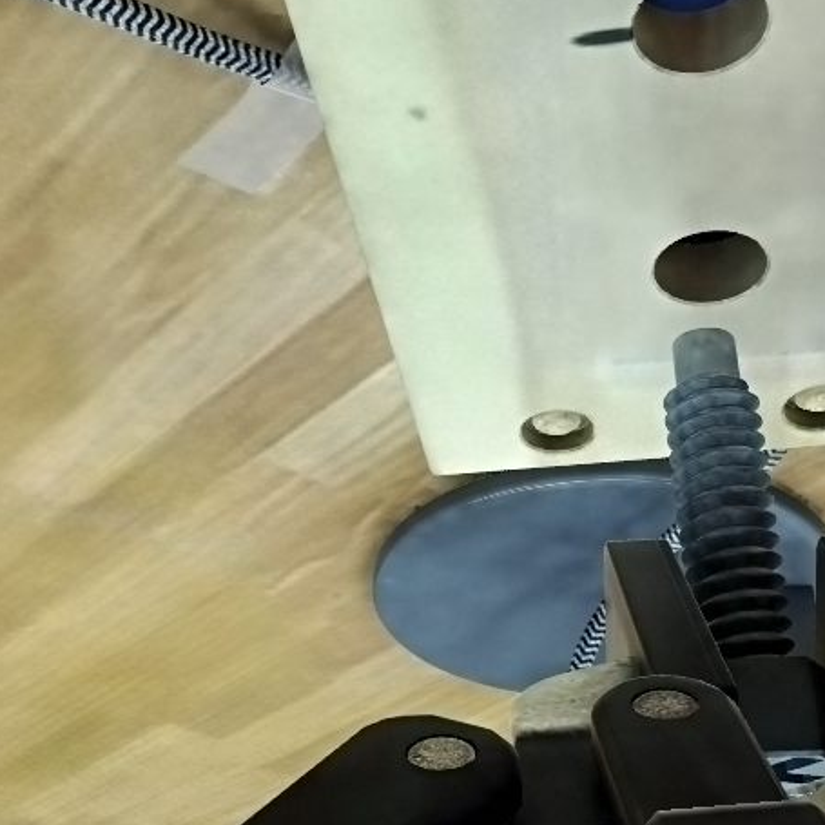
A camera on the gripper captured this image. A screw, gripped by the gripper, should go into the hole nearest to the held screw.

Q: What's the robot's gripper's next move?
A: Swing the screw's back end 10.2 deg toward the camera, pivoting on its leading end. Move the screw 1.9 mm right and 3.3 mm away from the camera. Then push it straight in.
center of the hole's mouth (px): [710, 269]
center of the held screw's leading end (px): [702, 340]
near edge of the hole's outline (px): [706, 232]
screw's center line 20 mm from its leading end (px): [723, 495]
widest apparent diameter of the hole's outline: 114 px
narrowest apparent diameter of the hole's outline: 71 px
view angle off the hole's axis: 50.6 deg
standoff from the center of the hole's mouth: 13.4 mm
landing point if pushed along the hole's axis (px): [693, 254]
